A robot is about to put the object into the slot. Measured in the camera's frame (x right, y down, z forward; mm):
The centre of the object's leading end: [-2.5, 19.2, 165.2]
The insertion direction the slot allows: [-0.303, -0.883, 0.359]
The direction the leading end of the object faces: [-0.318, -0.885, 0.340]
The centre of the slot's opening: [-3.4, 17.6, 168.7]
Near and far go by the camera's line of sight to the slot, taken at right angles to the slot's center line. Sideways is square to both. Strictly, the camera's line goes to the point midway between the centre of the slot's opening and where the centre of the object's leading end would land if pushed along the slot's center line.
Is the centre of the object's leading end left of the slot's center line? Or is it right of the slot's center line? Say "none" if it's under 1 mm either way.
none
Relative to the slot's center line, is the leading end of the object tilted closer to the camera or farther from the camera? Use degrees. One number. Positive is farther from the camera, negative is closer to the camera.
-1
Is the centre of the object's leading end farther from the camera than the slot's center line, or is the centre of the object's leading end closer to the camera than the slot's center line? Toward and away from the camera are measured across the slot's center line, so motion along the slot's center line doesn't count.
Closer
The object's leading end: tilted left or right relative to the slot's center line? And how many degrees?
Left, 1°
